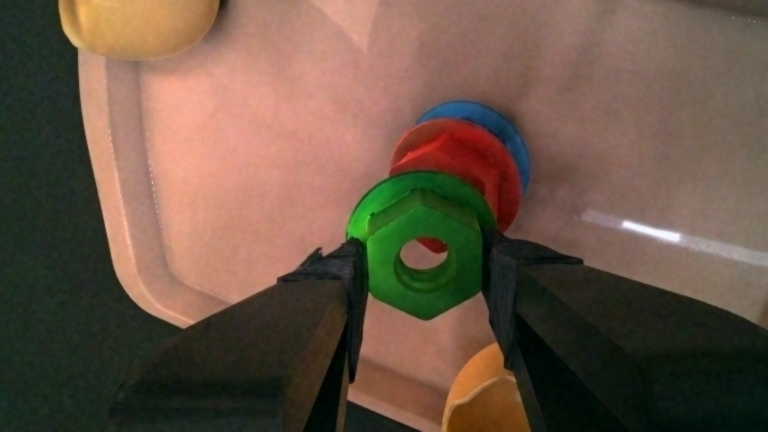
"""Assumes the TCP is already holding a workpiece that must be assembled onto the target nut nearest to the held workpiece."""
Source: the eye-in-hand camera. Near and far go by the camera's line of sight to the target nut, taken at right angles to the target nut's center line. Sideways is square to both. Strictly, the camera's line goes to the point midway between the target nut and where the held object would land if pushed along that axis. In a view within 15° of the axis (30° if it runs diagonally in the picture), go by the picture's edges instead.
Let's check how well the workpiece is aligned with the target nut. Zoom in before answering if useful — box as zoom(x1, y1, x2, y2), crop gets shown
zoom(310, 100, 570, 360)
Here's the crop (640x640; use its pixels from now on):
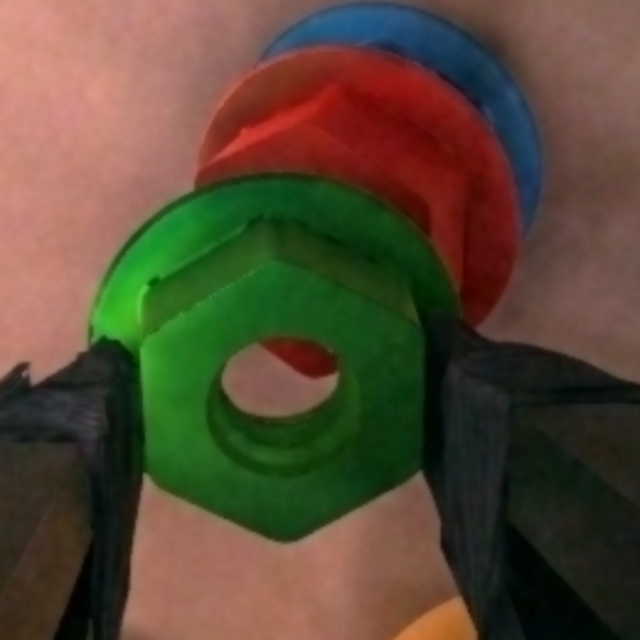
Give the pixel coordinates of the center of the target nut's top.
(307, 257)
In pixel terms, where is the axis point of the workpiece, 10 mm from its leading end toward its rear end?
(281, 392)
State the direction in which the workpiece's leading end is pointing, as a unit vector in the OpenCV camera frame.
[-0.01, -0.37, 0.93]
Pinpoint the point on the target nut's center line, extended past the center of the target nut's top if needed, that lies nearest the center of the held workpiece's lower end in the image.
(272, 292)
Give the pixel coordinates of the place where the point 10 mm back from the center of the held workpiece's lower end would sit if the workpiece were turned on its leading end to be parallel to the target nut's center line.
(230, 395)
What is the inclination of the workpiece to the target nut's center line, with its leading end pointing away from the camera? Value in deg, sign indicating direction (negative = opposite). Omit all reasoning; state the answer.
20
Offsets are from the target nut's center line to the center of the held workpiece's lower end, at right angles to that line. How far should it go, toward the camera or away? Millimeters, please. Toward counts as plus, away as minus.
+4 mm
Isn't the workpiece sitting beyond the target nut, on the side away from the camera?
Yes
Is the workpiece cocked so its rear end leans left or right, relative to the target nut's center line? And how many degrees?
18° right
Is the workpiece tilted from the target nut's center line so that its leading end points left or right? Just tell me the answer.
Left
